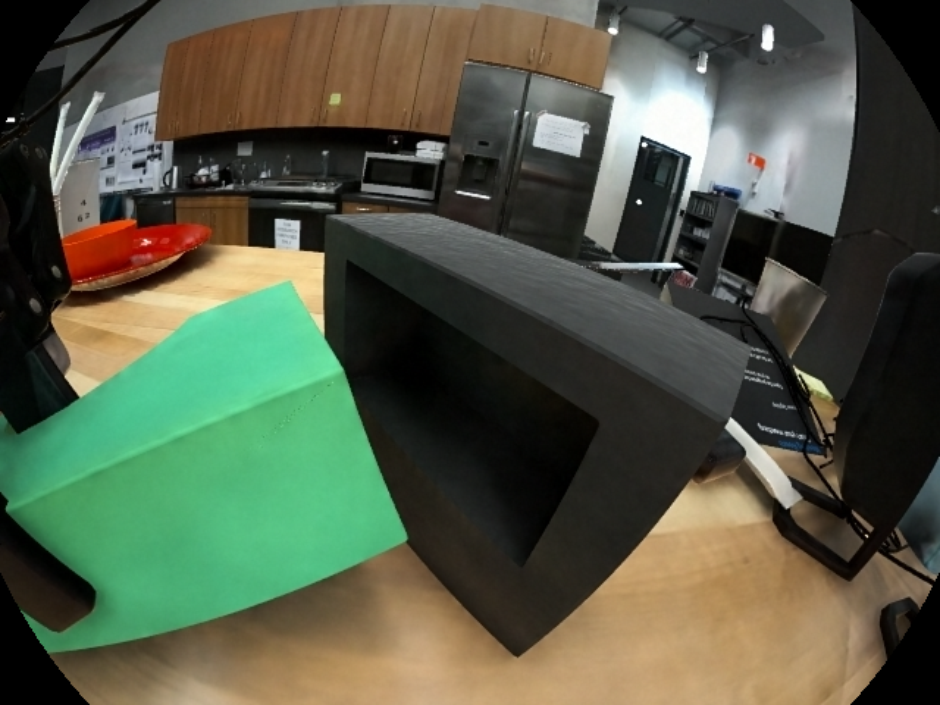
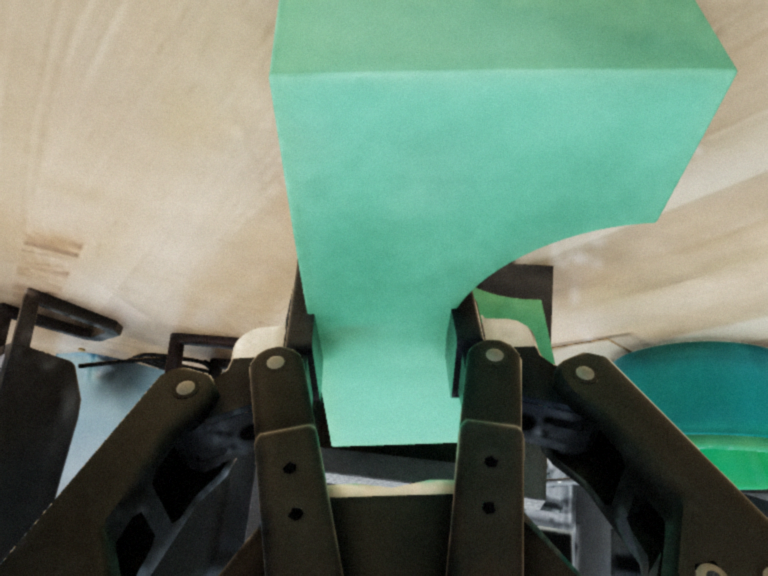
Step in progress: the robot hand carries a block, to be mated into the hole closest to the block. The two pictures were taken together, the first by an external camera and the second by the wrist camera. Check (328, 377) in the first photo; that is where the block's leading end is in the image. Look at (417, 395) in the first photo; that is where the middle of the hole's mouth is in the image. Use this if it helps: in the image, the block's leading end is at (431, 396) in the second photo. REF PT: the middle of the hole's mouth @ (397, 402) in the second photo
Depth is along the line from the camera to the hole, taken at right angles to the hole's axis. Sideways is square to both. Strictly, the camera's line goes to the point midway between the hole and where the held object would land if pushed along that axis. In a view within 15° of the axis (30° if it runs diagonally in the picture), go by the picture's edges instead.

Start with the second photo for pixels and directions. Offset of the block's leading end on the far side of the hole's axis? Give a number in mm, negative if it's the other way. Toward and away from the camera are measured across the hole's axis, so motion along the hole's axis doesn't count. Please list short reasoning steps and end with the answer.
The second photo: leading end at (431, 396), hole at (397, 402)
The first photo: leading end at (328, 377), hole at (417, 395)
Let g be the gap along the axis, d the offset away from the second photo's camera, and s the offset to the right in the second photo
s ≈ 12.8 mm
In the second photo it looks -5.2 mm out along the axis: 0.28 g + 0.96 d - 0.09 s = -5.2
In the first photo it looks 18.6 mm out along the axis: 0.87 g + 0.08 d + 0.49 s = 18.6
Solving: g = 15.0 mm, d = -8.6 mm
Final answer: -8.6
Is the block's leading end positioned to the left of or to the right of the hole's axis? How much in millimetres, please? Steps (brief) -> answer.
Leading end at (431, 396), hole at (397, 402)
Gap along the axis ≈ 15.0 mm
Pushed straight in, it lands at (435, 406)
Its miss has a component of 32.0 px right
Scale that way ≈ 2.5 px/mm
Offset = 32.0 / 2.5 = 12.8 mm
Final answer: Right, 12.8 mm
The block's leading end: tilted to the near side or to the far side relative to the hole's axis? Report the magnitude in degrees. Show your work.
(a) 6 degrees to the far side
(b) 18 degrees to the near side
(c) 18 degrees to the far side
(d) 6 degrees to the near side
Leading end at (431, 396)
50 mm back along its center line: (442, 324)
If it were straight, that would be at (415, 355)
The difference has a component of 16.8 px to the far side
At about 3.1 px/mm, that's 16.8 / 3.1 = 5.4 mm
Its tail end leans asin(5.4 / 50) = 6° that way, so its leading end points to the near side
Final answer: d
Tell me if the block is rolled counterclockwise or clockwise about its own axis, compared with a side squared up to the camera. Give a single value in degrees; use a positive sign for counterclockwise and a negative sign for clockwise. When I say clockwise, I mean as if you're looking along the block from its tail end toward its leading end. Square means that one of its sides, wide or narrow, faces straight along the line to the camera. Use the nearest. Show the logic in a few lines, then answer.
Across its leading end, its midline runs from (332, 399) to (530, 394)
Square to the camera, that would run from (334, 380) to (531, 413)
So it's rolled about 12° counterclockwise
Final answer: 12
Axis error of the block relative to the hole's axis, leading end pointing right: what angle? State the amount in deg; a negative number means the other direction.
-14
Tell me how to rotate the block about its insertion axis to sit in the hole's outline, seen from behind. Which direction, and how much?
Clockwise, 11 degrees
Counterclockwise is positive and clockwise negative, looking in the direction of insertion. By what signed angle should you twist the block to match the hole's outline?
-11°
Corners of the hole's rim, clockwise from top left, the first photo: (345, 257), (600, 421), (521, 569), (345, 382)
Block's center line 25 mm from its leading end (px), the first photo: (233, 414)
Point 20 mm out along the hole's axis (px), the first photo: (336, 423)
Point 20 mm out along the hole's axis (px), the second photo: (389, 389)
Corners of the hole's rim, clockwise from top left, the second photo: (312, 344), (501, 360), (494, 467), (293, 444)
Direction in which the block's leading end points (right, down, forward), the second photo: [-0.01, 0.59, 0.81]
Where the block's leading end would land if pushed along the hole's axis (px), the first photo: (383, 362)
